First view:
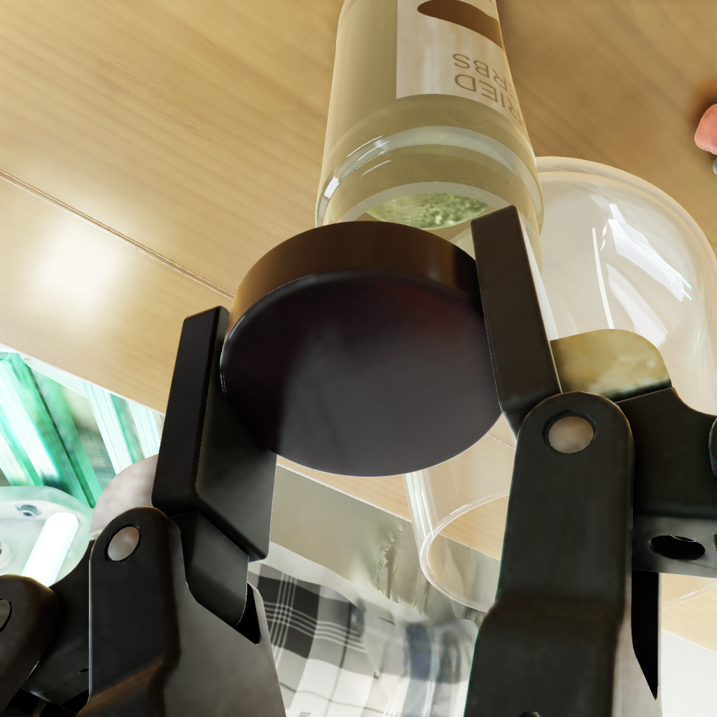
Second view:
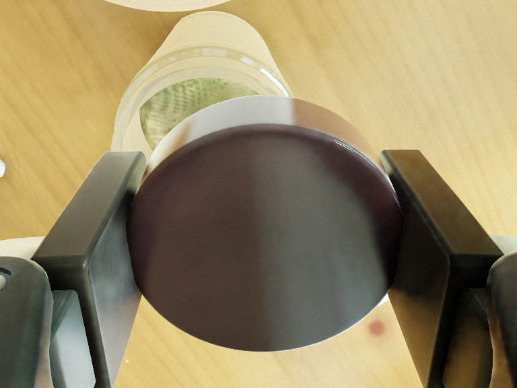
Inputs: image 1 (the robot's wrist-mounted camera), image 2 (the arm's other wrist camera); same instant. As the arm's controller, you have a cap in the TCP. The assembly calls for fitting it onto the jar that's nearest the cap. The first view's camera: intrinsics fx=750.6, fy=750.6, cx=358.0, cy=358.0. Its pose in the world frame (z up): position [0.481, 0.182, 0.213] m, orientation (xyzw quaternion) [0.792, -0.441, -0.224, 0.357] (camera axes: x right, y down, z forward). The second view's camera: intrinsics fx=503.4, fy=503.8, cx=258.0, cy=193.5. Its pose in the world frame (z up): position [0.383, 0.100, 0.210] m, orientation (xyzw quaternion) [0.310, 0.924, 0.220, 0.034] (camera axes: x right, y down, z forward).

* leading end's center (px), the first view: x=367, y=335
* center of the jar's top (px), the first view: x=429, y=273
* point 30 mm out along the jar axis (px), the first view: x=433, y=413
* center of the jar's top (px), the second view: x=209, y=163
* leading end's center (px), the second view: x=264, y=214
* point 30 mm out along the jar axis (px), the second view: x=206, y=241
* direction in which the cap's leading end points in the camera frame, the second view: [-0.01, -0.51, 0.86]
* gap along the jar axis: 14.8 mm
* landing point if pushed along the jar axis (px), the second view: x=258, y=180
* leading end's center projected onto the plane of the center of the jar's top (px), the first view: x=369, y=272

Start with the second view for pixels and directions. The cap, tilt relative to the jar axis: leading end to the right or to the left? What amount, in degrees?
4° right

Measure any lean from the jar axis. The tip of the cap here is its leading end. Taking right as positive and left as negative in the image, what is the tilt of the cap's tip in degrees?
4°

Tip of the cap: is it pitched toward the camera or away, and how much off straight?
Toward, 5°

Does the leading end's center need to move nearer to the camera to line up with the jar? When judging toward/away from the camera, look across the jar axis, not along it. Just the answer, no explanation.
yes

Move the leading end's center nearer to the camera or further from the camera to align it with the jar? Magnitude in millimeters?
4.4 mm nearer
